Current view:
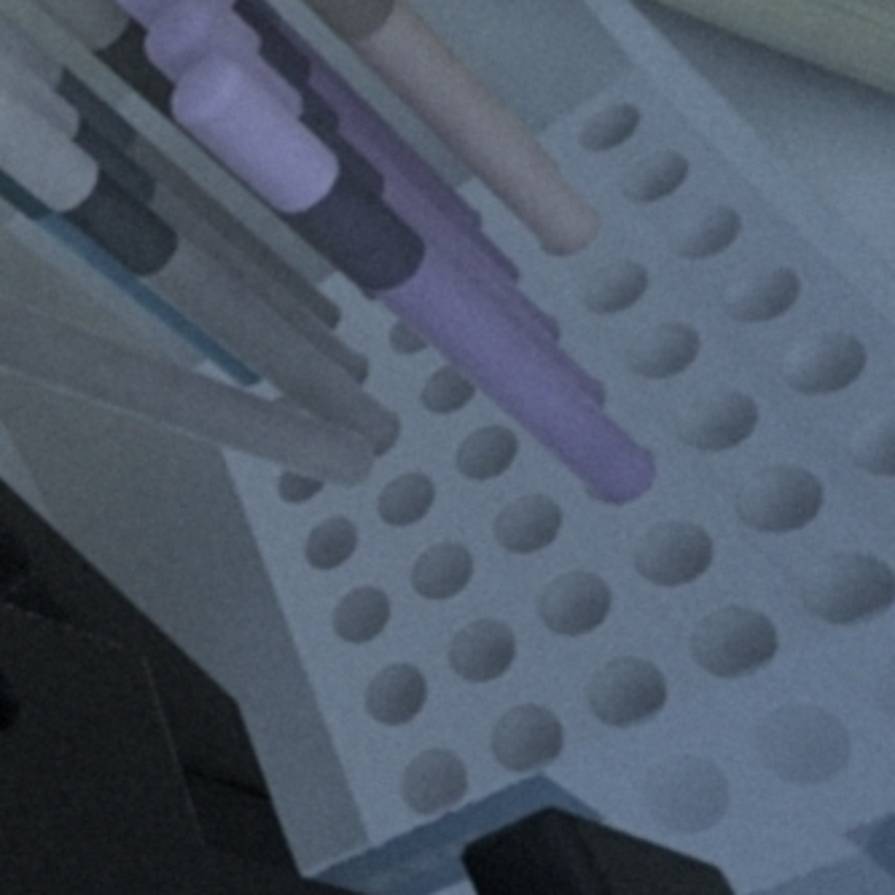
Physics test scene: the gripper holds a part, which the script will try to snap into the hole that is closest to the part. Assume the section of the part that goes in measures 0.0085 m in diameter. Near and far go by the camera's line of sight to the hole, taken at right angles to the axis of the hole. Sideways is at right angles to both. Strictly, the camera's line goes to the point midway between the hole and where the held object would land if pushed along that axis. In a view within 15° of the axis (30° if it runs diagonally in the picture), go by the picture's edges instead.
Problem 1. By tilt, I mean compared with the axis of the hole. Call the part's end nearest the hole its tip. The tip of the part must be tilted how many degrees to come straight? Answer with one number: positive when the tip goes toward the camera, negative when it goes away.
+10°
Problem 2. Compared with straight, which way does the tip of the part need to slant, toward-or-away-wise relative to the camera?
Toward the camera
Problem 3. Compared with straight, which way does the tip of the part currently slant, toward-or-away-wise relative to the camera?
Away from the camera
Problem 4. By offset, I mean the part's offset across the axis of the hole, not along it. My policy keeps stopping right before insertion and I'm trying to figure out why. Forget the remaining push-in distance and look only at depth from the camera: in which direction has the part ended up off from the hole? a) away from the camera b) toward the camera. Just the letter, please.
a
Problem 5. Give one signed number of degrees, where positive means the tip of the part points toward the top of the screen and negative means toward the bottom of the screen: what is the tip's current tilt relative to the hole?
11
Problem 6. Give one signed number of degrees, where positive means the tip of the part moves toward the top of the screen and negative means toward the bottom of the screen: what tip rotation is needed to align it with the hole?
-11
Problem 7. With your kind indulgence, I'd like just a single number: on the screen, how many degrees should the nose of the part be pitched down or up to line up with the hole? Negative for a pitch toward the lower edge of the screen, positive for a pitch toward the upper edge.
-11°
